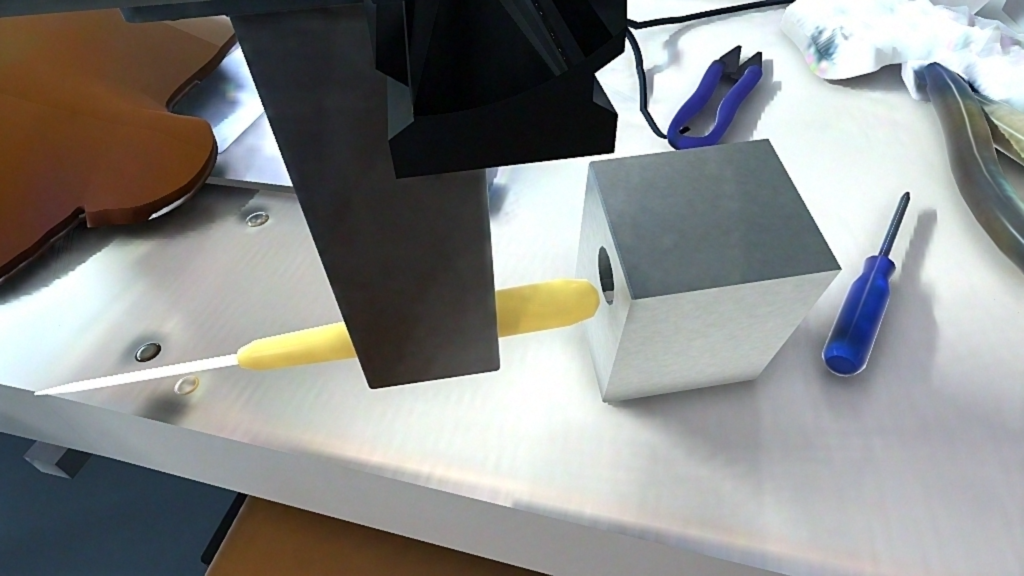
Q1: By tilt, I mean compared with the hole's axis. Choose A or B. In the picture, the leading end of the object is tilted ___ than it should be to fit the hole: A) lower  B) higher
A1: B
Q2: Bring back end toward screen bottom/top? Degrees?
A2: Toward screen top, 2°
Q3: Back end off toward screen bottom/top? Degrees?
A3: Toward screen bottom, 2°
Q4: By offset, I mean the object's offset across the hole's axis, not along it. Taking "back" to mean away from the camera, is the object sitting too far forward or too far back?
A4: too far forward
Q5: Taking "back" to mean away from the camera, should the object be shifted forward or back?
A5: back
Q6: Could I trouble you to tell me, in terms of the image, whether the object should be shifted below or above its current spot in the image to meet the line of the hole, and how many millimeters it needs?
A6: Above, 5 mm
